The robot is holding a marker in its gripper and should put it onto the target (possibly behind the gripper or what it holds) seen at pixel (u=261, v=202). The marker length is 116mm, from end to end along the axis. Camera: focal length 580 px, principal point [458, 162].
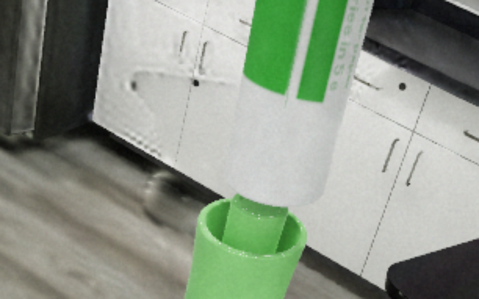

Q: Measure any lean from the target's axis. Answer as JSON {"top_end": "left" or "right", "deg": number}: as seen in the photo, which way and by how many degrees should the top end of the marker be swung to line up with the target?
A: {"top_end": "right", "deg": 3}

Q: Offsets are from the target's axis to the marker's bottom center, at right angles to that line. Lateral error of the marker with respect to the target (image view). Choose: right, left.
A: Right

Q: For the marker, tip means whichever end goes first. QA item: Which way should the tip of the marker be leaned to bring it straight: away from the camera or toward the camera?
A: The tip should be leaned 2° away from the camera.

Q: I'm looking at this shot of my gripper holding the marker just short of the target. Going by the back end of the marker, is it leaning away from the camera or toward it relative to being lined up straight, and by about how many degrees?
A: Away from the camera, 2°

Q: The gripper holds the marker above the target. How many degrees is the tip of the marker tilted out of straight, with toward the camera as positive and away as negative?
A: +2°

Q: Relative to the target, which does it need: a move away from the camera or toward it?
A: toward
